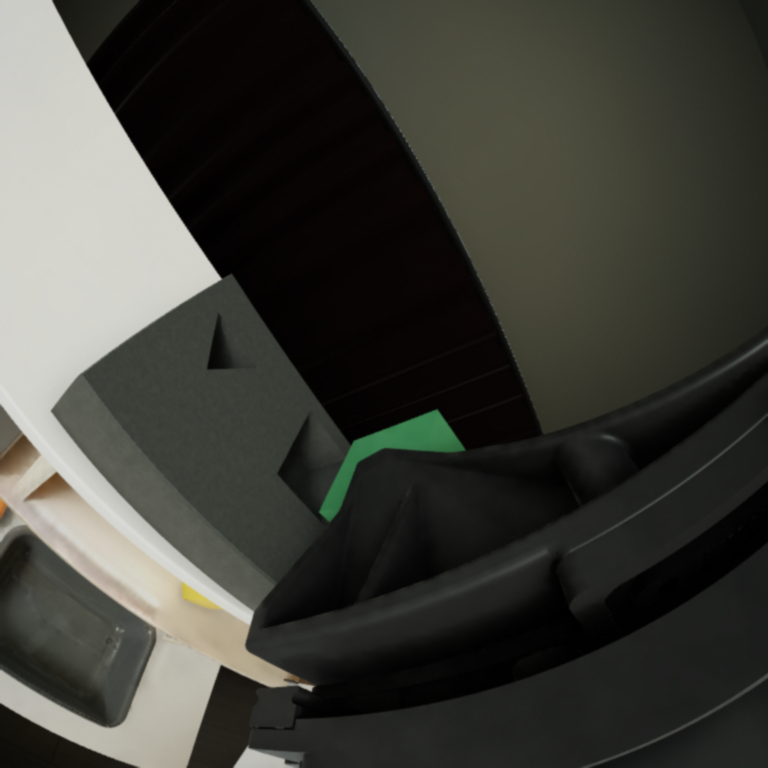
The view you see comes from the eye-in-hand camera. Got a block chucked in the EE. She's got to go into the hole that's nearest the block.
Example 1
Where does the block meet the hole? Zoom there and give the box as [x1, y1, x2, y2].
[200, 410, 500, 710]
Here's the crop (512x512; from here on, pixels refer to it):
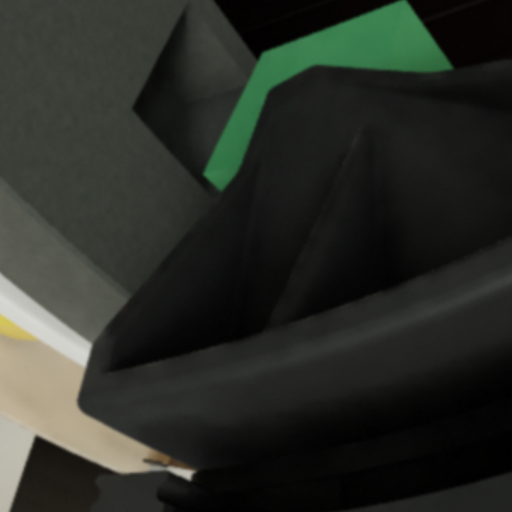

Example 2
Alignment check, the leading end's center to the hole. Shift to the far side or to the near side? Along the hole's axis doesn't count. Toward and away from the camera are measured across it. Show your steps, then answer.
Leading end at [271, 147], hole at [198, 94]
Gap along the axis ≈ 17.0 mm
Pushed straight in, it lands at [211, 162]
Its miss has a component of 6.9 px to the near side
Scale that way ≈ 2.45 px/mm
Offset = 6.9 / 2.45 = 2.8 mm
Answer: far side

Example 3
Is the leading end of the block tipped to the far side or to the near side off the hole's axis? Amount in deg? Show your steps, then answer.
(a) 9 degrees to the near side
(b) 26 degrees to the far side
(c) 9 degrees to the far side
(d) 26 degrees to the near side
If it were straight, the block would be seen about 59° from end-on
It's seen about 50° from end-on
Its back end leans 59 - 50 = 9° to the near side, so its leading end points to the far side
Answer: c
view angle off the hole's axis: 54 degrees
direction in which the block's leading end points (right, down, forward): [-0.78, 0.36, 0.52]
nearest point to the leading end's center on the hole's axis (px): [256, 76]
